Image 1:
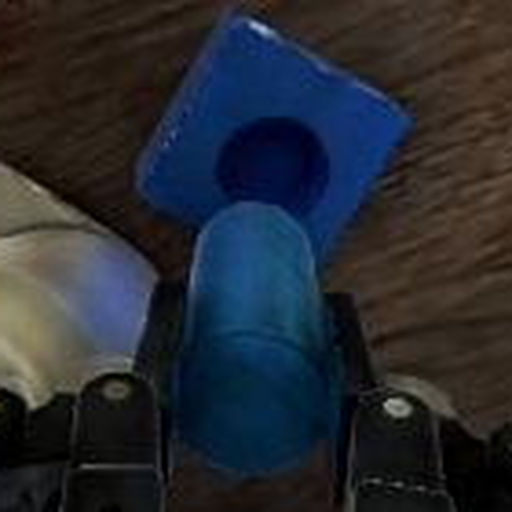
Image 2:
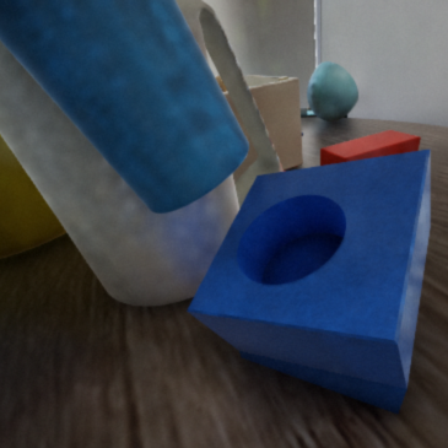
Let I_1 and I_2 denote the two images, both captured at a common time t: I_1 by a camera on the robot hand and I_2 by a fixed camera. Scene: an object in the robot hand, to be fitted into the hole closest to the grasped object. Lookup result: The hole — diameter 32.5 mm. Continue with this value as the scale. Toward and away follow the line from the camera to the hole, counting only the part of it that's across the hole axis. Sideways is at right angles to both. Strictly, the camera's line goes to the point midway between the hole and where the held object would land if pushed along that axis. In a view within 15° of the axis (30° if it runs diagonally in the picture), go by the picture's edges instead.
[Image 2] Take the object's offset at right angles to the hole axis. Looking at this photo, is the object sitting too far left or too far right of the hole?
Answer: It's sitting too far left.
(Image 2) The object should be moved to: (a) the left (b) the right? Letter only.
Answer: b
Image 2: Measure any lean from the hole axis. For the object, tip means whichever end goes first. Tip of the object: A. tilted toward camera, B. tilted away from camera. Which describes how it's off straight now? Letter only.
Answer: A
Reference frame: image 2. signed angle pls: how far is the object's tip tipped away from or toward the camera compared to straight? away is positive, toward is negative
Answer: -8°
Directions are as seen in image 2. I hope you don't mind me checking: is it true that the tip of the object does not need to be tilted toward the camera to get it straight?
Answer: Yes
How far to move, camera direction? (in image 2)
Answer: 11.4 mm toward the camera.
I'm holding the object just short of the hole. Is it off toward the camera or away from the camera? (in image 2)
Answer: It's off away from the camera.
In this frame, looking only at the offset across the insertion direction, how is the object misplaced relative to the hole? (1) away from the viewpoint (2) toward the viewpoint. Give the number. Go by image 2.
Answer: 1
